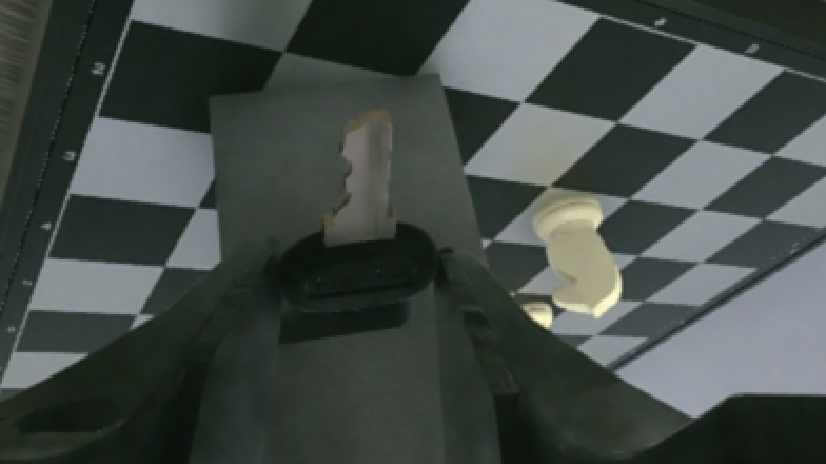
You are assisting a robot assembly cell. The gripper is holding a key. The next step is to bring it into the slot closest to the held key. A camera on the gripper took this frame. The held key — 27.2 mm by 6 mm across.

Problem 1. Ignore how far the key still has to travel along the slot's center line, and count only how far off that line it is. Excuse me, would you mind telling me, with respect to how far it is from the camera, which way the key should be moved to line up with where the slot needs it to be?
Farther from the camera

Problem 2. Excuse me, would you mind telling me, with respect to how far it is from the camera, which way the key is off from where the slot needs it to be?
Too near the camera

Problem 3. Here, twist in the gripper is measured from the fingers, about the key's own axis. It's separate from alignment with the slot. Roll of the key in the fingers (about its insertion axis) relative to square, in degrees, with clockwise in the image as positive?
-9°

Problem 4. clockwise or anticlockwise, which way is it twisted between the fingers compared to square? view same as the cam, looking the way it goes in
anticlockwise

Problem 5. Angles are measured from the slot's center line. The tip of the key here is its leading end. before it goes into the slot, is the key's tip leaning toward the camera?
no

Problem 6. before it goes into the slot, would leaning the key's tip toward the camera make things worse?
no

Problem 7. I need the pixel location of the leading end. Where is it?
[358, 297]

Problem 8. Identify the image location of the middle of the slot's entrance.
[336, 312]

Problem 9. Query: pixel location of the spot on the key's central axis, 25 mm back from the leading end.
[359, 245]

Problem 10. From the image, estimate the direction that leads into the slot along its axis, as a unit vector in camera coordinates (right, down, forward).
[-0.06, 0.53, 0.85]

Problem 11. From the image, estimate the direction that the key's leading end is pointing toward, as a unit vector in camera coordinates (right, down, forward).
[-0.08, 0.43, 0.90]

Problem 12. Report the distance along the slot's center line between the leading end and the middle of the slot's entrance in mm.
27 mm

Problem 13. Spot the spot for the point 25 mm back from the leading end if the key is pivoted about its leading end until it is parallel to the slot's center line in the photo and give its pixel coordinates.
[358, 229]
